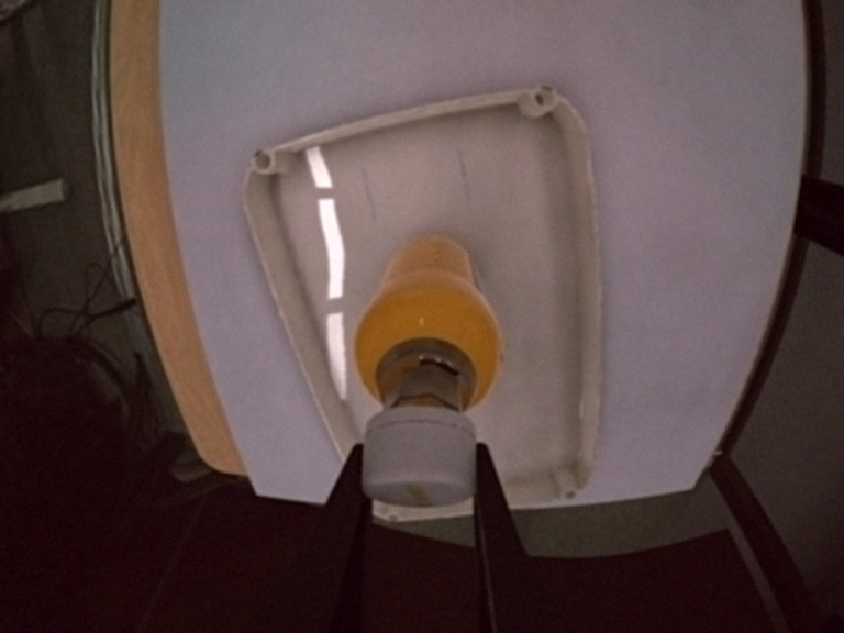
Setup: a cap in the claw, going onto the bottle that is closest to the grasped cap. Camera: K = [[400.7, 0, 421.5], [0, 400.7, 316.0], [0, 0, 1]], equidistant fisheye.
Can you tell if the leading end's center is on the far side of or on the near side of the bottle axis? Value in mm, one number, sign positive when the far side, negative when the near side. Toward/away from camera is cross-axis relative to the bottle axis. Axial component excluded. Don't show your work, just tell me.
-5.7
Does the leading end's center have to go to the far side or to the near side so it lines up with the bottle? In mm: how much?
Far side, 5.7 mm
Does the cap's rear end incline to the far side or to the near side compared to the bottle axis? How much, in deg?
Far side, 23°
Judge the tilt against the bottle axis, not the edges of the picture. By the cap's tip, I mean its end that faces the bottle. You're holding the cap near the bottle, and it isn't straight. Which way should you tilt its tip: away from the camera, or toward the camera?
away
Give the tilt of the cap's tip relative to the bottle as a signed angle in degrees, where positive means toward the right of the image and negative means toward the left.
-2°
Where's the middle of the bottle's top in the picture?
(422, 425)
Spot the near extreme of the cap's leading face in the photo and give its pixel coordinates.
(423, 405)
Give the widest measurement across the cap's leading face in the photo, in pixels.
110 px
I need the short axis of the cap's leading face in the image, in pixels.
46 px
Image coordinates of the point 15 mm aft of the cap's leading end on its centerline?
(419, 481)
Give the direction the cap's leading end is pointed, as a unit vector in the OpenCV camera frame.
[0.02, -0.75, 0.66]
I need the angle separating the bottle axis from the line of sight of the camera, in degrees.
41°
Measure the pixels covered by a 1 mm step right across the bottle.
3.2
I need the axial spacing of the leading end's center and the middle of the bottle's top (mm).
8.8 mm
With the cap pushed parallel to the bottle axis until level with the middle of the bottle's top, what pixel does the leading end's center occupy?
(421, 411)
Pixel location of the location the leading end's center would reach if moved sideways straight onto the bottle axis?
(421, 445)
